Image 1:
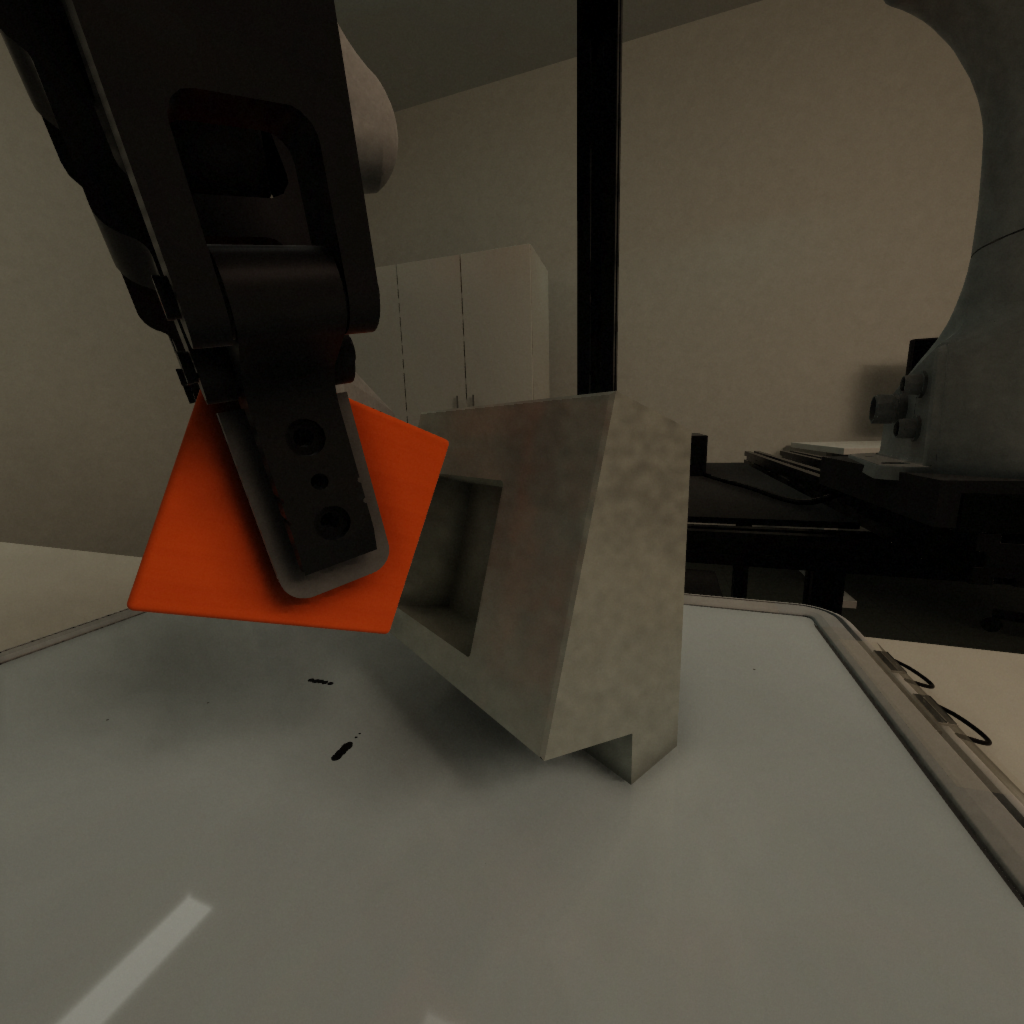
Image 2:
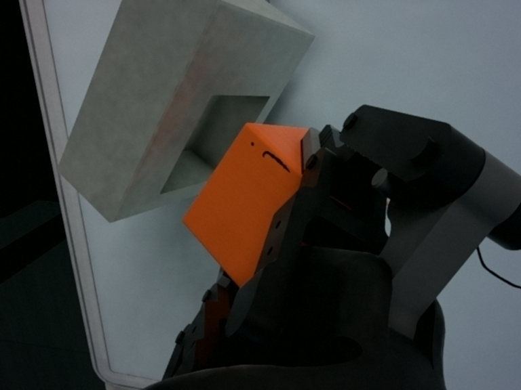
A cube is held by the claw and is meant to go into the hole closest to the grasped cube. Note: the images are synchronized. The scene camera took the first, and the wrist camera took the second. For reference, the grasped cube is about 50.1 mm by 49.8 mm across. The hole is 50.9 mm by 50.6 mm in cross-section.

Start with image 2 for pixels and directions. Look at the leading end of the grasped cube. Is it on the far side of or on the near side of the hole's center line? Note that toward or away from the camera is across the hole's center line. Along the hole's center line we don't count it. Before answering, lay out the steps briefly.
Image 2: leading end at (246, 171), hole at (218, 142)
Image 1: leading end at (385, 520), hole at (441, 551)
Let g be the gap along the axis, d the offset away from image 2's camera, and s the offset downward in image 2
s ≈ 1.4 mm
In image 2 it looks 17.0 mm out along the axis: 0.92 g + 0.39 d = 17.0
In image 1 it looks -7.4 mm across the axis (down is positive): 0.84 d - 0.55 s = -7.4
Solving: g = 21.8 mm, d = -7.9 mm
Final answer: near side

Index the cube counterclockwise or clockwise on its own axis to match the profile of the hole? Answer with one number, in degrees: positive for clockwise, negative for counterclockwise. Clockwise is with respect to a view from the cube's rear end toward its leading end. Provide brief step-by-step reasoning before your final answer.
Across its leading end, its midline runs from (217, 212) to (279, 124)
Matched to the hole, that would run from (218, 212) to (278, 124)
So it's rolled about 2° clockwise
Final answer: -2

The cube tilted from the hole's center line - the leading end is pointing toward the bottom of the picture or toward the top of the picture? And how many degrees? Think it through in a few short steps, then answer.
Leading end at (246, 171)
20 mm back along its center line: (278, 203)
If it were straight, that would be at (281, 200)
The difference has a component of 3.8 px toward the bottom of the picture
At about 2.42 px/mm, that's 3.8 / 2.42 = 1.6 mm
Its rear end leans asin(1.6 / 20) = 5° that way, so its leading end points toward the top of the picture
Final answer: up, 5 degrees

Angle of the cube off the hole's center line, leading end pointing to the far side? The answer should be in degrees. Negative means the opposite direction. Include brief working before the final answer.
Leading end at (246, 171)
20 mm back along its center line: (278, 203)
If it were straight, that would be at (281, 200)
The difference has a component of 0.9 px to the near side
At about 0.5 px/mm, that's 0.9 / 0.5 = 1.8 mm
Its rear end leans asin(1.8 / 20) = 5° that way, so its leading end points to the far side
Final answer: +5

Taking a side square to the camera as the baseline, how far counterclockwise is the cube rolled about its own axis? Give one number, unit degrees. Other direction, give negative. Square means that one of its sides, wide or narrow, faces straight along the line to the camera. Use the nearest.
+25

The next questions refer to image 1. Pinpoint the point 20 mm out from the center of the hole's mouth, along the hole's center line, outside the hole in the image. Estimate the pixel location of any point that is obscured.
(383, 546)

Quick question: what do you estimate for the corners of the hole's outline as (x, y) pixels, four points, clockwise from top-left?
(420, 471), (503, 480), (469, 658), (394, 605)

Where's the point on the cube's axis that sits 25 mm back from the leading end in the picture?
(294, 496)

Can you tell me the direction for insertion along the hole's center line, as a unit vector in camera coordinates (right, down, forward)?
[0.76, 0.14, 0.64]

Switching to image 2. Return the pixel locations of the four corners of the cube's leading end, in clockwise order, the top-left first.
(245, 121), (306, 127), (247, 206), (179, 220)

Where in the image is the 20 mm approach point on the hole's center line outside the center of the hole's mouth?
(249, 169)

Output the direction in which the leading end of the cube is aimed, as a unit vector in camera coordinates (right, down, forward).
[-0.66, -0.67, 0.33]

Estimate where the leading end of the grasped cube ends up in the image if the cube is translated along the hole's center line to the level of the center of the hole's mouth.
(210, 140)

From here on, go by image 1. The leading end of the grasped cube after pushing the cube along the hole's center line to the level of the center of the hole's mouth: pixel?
(449, 529)

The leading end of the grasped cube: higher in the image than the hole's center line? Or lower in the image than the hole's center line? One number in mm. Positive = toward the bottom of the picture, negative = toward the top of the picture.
-7.5

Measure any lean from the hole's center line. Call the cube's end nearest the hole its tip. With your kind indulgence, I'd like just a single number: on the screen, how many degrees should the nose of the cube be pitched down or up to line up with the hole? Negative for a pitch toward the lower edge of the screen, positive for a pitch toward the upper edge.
+7°

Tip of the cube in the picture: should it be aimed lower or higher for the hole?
higher
